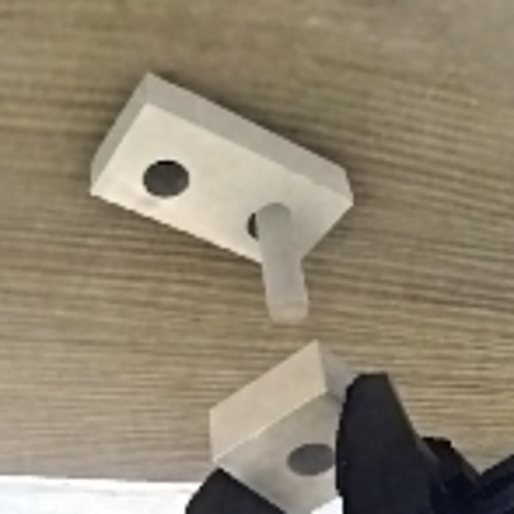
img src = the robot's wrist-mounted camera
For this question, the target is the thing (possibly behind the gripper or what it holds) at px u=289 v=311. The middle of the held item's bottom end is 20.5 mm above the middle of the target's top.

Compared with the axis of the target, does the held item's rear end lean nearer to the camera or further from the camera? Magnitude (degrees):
7 degrees nearer
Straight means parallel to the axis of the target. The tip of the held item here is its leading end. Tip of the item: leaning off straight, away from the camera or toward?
Away
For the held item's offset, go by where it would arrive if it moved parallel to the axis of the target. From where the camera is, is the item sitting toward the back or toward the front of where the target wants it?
back
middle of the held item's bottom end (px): (302, 408)
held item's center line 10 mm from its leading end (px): (308, 442)
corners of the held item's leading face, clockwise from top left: (206, 410), (316, 335), (395, 407), (290, 470)
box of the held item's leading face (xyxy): [206, 335, 395, 470]
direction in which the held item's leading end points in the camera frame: [-0.08, -0.72, 0.69]
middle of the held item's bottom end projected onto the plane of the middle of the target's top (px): (291, 339)
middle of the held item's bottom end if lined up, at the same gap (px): (300, 381)
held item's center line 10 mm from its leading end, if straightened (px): (308, 446)
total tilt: 7 degrees
